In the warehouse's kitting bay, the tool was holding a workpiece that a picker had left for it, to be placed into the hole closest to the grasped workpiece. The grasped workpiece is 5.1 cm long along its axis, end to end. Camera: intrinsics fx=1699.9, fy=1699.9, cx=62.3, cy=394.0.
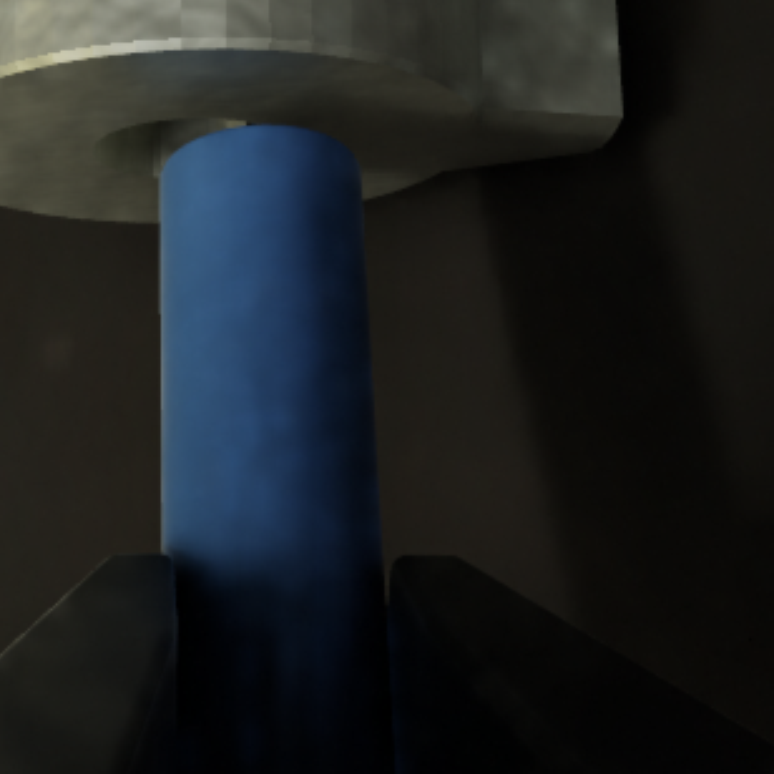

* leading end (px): (259, 163)
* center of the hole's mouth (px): (189, 150)
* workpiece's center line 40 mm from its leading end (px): (277, 710)
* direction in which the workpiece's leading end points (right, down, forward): [0.01, -0.93, 0.37]
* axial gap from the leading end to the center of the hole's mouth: 3.5 mm
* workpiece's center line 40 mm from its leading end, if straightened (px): (274, 721)
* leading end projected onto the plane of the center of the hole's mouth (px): (257, 117)
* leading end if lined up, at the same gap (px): (190, 193)
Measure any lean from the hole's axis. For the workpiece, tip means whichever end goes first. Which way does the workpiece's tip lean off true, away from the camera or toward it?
Away
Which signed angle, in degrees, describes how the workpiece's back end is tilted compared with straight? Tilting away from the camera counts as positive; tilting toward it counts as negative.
-13°
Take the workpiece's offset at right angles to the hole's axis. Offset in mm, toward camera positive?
7.4 mm
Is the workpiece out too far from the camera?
No
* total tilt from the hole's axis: 13°
